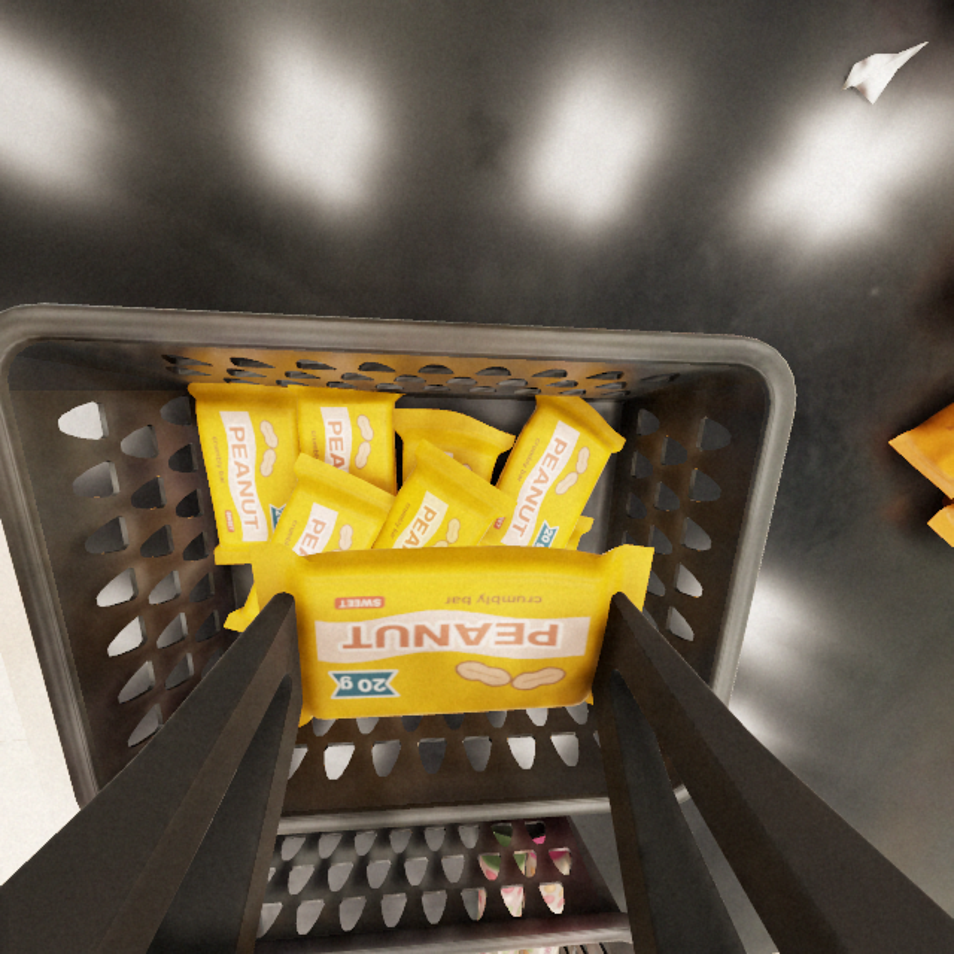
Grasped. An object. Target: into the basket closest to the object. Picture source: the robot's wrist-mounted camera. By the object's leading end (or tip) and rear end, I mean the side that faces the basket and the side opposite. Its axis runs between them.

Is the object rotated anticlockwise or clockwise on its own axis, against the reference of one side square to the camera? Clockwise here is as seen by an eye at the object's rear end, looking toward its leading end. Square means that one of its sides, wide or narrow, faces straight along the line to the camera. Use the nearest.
clockwise

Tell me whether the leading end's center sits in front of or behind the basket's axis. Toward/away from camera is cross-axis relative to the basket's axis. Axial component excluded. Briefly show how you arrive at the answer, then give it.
Leading end at [454, 612], basket at [418, 616]
Gap along the axis ≈ 25.9 mm
Pushed straight in, it lands at [451, 558]
Its miss has a component of 58.5 px toward the viewer
Scale that way ≈ 3.29 px/mm
Offset = 58.5 / 3.29 = 17.8 mm
Answer: in front

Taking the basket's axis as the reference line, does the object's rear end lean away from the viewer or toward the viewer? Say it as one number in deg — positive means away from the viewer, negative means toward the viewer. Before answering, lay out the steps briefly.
If it were straight, the object would be seen about 33° from end-on
It's seen about 37° from end-on
Its rear end leans 37 - 33 = 4° away from the viewer, so its leading end points toward the viewer
Answer: 4
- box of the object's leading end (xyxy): [317, 541, 585, 679]
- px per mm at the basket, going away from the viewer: 3.2
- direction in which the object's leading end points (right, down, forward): [-0.10, -0.32, 0.94]
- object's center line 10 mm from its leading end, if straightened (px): [456, 643]
